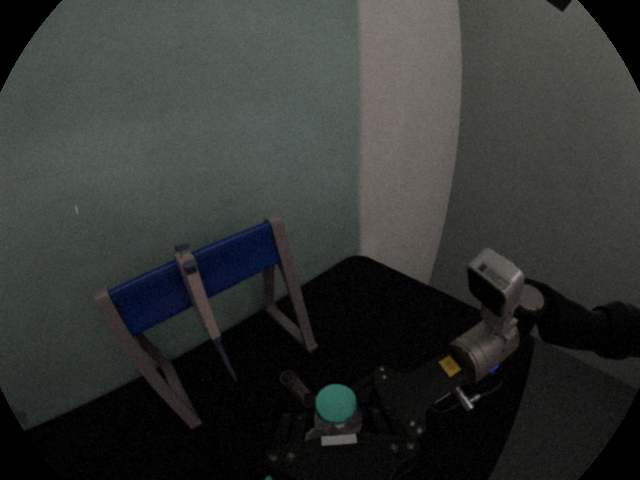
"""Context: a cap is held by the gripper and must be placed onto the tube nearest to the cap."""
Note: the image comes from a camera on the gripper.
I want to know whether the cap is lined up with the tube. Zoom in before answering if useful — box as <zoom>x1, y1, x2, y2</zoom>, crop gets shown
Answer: <zoom>280, 350, 380, 450</zoom>
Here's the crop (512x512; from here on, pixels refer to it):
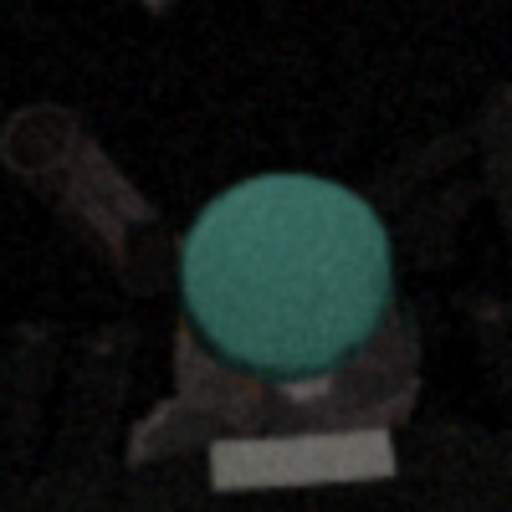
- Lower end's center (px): x=284, y=285
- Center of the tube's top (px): x=344, y=345
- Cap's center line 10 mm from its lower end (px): x=285, y=274
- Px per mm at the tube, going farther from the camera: 5.1
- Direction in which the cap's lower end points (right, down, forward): [0.03, 0.76, 0.65]
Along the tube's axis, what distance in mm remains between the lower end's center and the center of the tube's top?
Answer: Can't tell exactly from this far: probably 8 to 32 mm. A closer look would settle it.
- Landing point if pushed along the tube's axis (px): x=281, y=324
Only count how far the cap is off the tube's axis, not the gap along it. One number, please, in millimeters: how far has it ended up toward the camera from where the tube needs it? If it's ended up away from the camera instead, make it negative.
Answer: -2.7 mm
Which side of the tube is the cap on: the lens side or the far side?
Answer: the far side
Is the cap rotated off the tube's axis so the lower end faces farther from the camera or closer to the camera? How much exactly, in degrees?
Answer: 10.3 degrees farther
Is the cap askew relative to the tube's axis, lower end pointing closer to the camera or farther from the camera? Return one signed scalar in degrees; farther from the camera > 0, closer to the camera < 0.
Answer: 10.3
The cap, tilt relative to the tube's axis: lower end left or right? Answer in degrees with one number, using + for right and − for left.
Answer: -1.3
